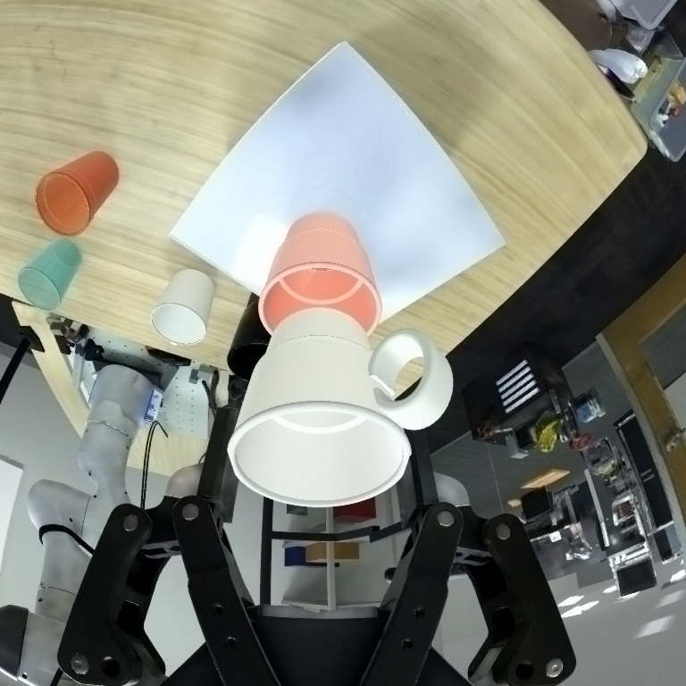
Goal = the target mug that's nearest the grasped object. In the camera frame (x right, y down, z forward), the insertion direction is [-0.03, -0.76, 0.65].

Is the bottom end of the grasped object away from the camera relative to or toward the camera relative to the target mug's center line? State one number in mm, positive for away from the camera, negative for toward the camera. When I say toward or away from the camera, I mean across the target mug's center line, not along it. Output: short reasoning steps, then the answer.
Leading end at (319, 348), target mug at (320, 314)
Gap along the axis ≈ 18.1 mm
Pushed straight in, it lands at (319, 320)
Its miss has a component of 6.5 px away from the camera
Scale that way ≈ 1.4 px/mm
Offset = 6.5 / 1.4 = 4.6 mm
Answer: 4.6

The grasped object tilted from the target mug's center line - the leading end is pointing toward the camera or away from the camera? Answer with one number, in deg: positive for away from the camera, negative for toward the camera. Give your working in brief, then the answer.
Leading end at (319, 348)
50 mm back along its center line: (319, 430)
If it were straight, that would be at (318, 445)
The difference has a component of 11.8 px toward the camera
At about 1.1 px/mm, that's 11.8 / 1.1 = 10.7 mm
Its back end leans asin(10.7 / 50) = 12° that way, so its leading end points away from the camera
Answer: 12

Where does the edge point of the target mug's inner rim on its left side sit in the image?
(263, 313)

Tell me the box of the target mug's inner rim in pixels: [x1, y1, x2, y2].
[263, 268, 376, 350]

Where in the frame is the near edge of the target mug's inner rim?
(321, 268)

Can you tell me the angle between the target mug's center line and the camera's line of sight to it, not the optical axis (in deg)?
44°

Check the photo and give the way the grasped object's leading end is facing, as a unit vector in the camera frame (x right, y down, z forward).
[-0.05, -0.60, 0.80]
